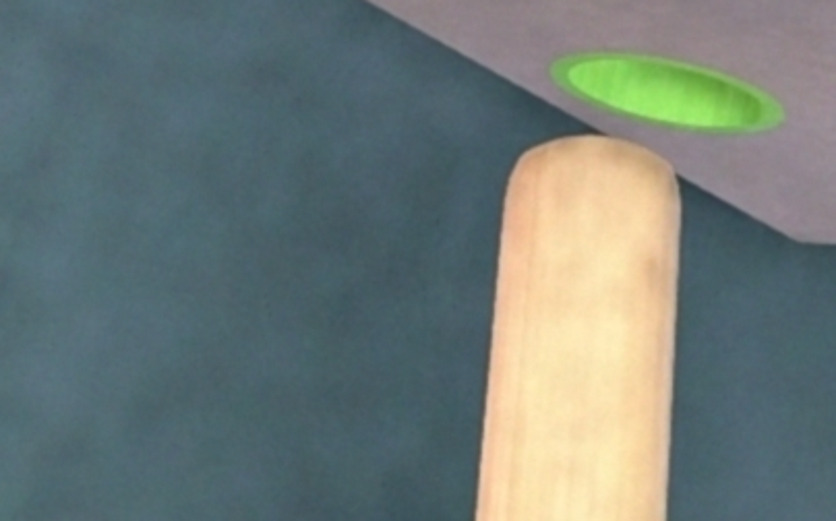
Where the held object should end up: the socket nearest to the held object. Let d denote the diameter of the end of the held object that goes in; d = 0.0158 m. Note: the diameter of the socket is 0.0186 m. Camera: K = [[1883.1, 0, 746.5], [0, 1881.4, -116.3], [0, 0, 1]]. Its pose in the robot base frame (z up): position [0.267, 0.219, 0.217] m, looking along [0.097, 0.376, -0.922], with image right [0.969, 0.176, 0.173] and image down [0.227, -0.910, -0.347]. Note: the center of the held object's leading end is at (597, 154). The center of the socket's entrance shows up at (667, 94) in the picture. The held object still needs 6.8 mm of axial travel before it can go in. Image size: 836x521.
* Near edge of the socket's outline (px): (674, 66)
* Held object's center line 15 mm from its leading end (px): (584, 317)
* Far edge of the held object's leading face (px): (593, 182)
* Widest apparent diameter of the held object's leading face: 155 px
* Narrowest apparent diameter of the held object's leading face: 58 px
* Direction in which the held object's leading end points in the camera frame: [0.03, -0.86, 0.50]
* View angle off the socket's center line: 75°
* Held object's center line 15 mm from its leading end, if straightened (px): (561, 320)
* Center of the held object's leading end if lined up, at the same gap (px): (652, 166)
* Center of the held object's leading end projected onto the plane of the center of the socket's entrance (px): (612, 82)
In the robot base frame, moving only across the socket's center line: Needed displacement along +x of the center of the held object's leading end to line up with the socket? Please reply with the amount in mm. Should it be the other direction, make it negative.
5.1
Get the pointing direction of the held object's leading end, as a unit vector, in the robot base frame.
[-0.12, 0.98, -0.16]
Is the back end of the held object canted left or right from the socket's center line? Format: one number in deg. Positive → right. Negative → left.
7
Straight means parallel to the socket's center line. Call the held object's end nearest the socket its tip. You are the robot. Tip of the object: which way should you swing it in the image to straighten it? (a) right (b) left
a
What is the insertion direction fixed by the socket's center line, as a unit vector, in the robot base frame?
[0.00, 1.00, 0.00]
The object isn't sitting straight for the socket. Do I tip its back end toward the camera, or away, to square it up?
Away
